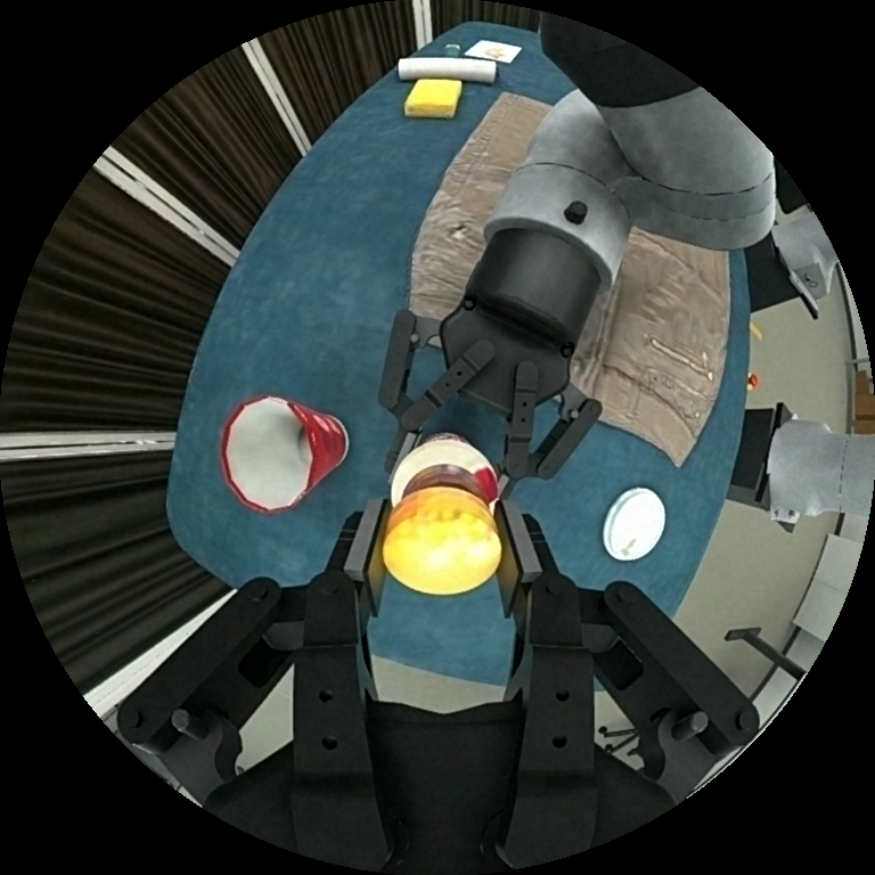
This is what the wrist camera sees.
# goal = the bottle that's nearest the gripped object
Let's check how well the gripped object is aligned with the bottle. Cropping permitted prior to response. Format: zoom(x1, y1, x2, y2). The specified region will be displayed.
zoom(340, 450, 530, 640)
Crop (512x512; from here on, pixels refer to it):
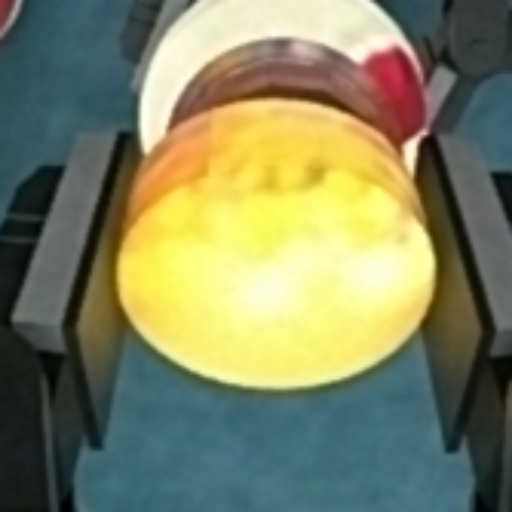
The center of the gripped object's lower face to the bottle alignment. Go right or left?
right
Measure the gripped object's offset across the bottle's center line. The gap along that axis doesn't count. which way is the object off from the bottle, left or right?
left
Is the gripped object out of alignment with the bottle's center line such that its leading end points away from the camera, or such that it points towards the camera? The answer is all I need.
towards
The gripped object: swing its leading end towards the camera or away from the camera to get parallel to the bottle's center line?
away
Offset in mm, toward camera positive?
-2.0 mm
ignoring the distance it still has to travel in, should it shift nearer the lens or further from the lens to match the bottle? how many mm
nearer the lens, 2.0 mm
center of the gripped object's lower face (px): [272, 214]
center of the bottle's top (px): [284, 187]
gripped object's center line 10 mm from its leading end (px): [272, 262]
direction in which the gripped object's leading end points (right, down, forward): [0.00, -0.35, 0.94]
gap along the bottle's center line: 5.6 mm
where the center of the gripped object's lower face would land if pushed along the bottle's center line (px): [272, 201]
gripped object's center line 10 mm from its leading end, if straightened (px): [271, 241]
